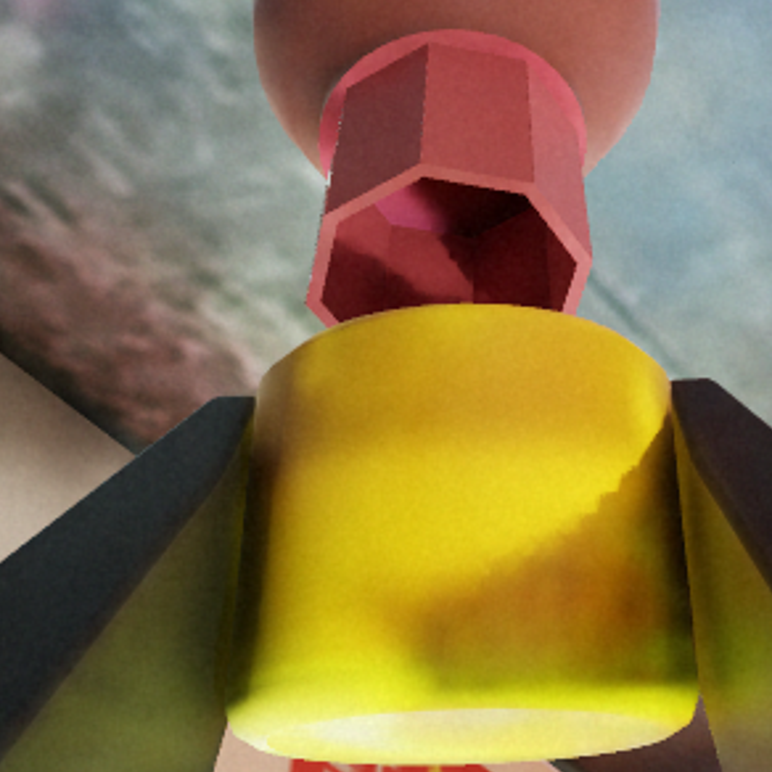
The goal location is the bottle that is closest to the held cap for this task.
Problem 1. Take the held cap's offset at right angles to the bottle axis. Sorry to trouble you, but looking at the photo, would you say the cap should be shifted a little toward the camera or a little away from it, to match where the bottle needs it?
away
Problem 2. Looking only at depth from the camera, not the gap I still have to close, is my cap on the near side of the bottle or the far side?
It's on the near side.
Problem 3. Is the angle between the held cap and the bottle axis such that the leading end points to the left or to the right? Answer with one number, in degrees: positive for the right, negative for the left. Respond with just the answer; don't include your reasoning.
-1
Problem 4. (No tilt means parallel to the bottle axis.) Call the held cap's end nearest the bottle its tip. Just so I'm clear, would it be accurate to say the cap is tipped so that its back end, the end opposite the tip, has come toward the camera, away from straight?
No
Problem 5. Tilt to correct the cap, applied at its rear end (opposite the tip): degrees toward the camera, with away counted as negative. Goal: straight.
26°
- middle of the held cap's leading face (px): (465, 374)
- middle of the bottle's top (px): (448, 282)
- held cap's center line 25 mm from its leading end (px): (464, 716)
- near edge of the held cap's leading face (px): (470, 295)
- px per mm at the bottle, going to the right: 10.1
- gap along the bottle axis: 1.84 cm
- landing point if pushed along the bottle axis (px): (467, 236)
